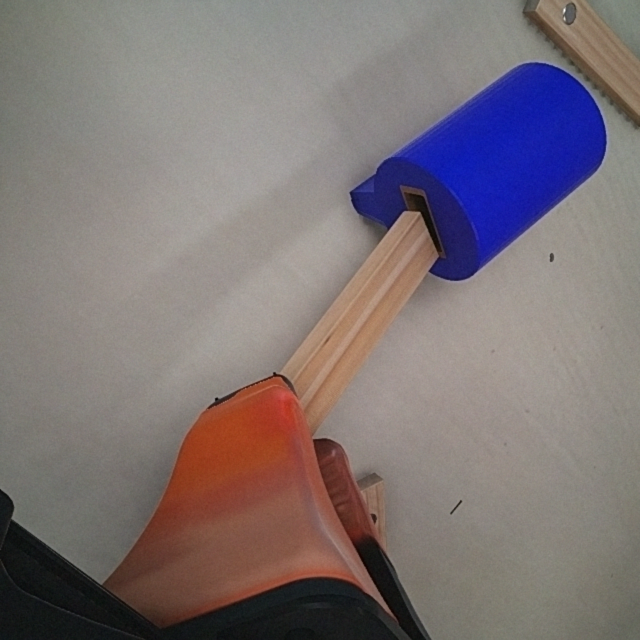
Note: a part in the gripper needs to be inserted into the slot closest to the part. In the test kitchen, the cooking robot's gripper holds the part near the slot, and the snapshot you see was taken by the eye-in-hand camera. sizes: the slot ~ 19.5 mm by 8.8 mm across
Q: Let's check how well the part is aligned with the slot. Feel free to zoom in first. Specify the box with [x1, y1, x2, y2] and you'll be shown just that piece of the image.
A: [270, 140, 520, 390]
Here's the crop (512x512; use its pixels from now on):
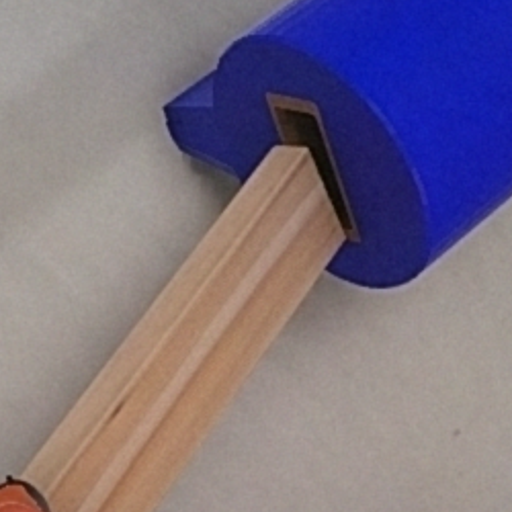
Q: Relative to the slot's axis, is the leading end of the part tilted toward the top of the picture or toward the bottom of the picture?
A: Up
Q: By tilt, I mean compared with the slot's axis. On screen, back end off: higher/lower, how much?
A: Lower, 13°
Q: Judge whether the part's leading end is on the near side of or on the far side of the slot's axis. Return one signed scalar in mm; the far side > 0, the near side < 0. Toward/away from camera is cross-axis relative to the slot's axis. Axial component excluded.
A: 1.6
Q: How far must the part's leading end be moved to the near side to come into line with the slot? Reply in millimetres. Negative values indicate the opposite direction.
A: 1.6
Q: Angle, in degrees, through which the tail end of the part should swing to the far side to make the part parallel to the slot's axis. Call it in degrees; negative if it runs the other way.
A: 8
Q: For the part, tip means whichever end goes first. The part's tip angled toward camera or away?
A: away
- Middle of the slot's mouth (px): (313, 168)
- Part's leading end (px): (311, 191)
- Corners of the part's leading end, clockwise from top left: (272, 144), (309, 146), (348, 237), (313, 233)
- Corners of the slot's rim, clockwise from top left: (273, 105), (315, 114), (353, 230), (312, 218)
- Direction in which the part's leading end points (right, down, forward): [0.55, -0.72, 0.43]
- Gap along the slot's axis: 1.6 mm
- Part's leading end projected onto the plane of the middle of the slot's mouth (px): (319, 185)
